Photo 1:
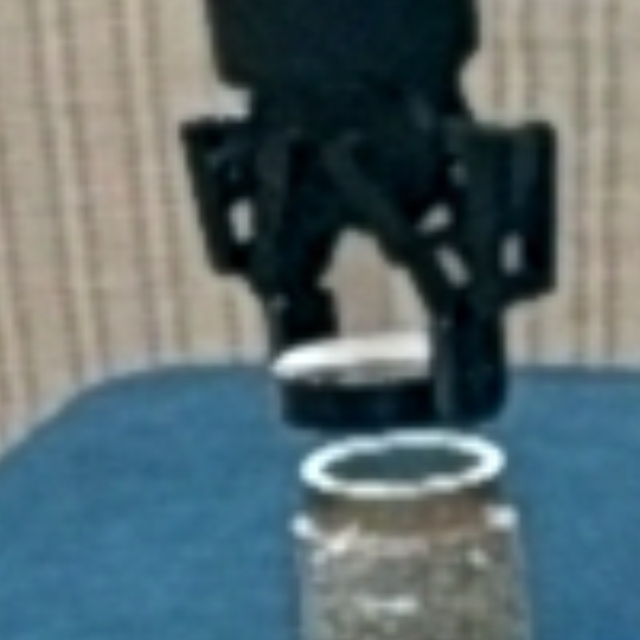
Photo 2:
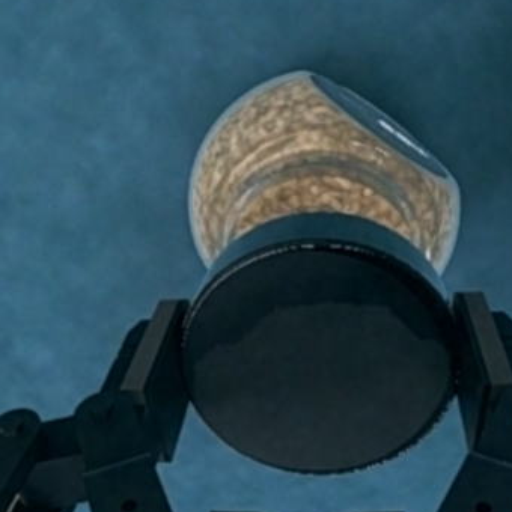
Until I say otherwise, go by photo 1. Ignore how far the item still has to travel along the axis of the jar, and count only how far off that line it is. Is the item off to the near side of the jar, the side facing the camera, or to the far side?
near
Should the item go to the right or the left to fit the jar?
It should go to the right.
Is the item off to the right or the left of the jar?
It's off to the left.
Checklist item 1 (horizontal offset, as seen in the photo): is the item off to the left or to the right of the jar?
Left
